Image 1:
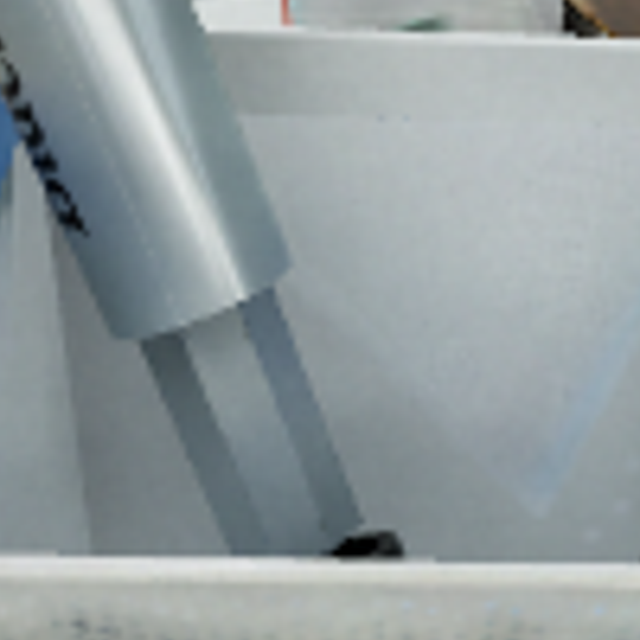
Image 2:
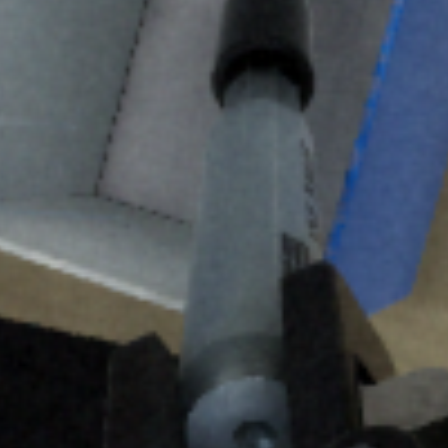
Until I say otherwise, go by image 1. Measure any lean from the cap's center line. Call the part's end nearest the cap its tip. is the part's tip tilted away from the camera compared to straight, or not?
yes
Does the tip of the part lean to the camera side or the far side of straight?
It leans to the far side, by 11°.
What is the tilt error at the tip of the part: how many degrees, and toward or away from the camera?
11° away from the camera
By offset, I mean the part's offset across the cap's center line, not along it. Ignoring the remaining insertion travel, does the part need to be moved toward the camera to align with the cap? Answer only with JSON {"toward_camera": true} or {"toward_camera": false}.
{"toward_camera": true}
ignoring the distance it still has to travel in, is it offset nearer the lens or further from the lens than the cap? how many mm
further from the lens, 2.7 mm
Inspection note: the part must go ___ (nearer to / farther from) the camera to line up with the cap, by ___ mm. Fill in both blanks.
Nearer to, 2.7 mm
